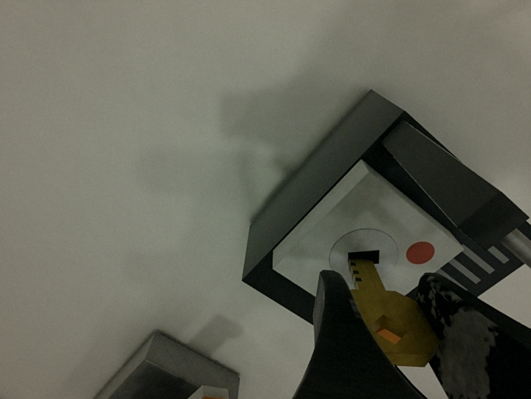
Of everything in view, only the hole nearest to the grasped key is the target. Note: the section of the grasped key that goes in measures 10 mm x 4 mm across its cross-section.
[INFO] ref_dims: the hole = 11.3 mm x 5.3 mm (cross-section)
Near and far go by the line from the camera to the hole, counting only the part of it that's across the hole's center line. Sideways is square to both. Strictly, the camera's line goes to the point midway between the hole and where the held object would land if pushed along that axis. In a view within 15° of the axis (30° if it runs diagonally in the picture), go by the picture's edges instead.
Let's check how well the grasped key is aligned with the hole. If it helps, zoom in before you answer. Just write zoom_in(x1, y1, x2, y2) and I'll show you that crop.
zoom_in(290, 220, 400, 330)
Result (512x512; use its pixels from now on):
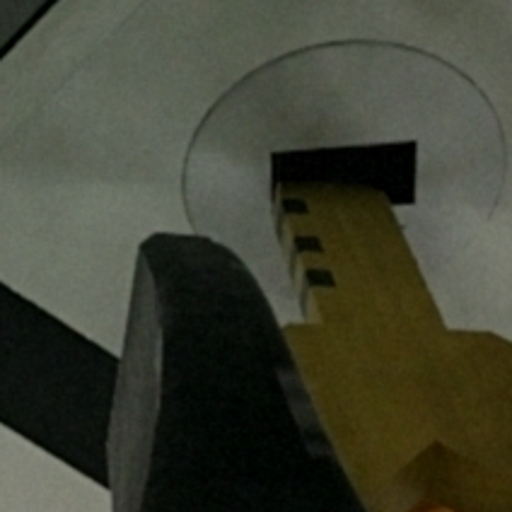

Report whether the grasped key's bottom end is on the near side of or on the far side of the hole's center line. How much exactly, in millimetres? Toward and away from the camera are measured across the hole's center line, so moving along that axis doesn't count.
Far side, 0.3 mm

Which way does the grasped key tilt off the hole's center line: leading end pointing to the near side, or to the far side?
Far side

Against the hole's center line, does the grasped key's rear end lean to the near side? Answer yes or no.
Yes

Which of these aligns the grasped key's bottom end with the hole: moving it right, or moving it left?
Right

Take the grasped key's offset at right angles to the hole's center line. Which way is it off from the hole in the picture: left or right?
Left

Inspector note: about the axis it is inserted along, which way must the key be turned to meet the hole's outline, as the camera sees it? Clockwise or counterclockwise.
counterclockwise

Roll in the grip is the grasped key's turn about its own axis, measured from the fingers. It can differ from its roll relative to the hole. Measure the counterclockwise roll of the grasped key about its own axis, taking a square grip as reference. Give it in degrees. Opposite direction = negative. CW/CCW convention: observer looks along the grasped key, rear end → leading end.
3

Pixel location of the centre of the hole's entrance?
(343, 178)

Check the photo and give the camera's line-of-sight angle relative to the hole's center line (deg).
38°

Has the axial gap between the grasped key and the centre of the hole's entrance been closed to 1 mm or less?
Yes

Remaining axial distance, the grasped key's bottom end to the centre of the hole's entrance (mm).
0.4 mm

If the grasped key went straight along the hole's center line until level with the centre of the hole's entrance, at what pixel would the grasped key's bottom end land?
(321, 187)
